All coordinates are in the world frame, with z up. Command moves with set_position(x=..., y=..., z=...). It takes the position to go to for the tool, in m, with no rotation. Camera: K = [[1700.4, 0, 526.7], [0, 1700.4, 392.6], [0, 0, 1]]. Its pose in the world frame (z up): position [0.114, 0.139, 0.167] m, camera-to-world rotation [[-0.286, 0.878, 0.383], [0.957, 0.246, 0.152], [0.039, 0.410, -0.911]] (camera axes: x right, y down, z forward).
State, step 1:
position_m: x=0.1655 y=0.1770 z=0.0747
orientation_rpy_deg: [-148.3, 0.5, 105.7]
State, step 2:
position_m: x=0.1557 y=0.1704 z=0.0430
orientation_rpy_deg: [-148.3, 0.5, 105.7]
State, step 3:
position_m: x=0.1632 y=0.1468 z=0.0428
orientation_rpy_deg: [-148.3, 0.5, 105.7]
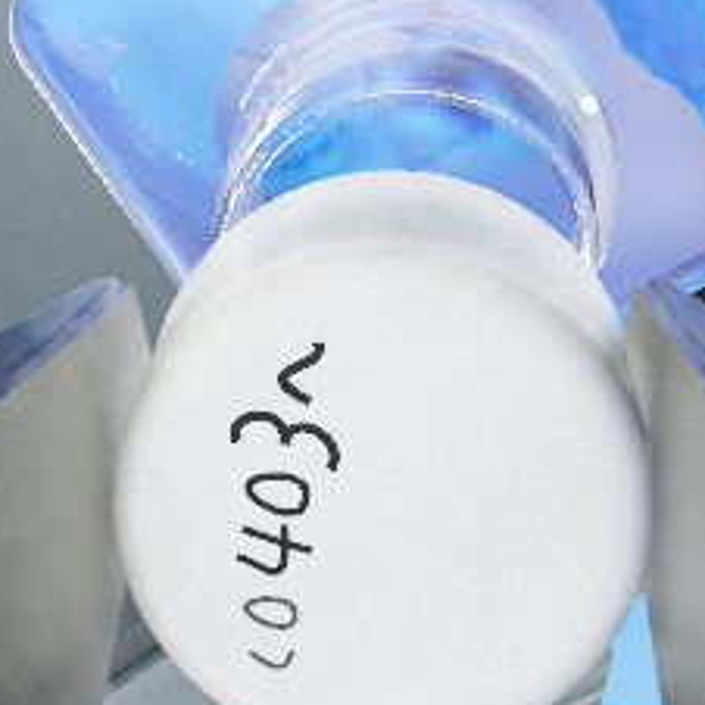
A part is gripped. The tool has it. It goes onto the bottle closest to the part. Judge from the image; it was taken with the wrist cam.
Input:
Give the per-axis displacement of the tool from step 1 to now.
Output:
x=-0.0023 y=-0.0302 z=-0.0319
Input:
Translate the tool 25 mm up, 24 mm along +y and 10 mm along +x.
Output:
set_position(x=0.1732, y=0.1708, z=0.0678)
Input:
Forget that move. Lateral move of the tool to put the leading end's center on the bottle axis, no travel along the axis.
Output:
set_position(x=0.1535, y=0.1448, z=0.0428)
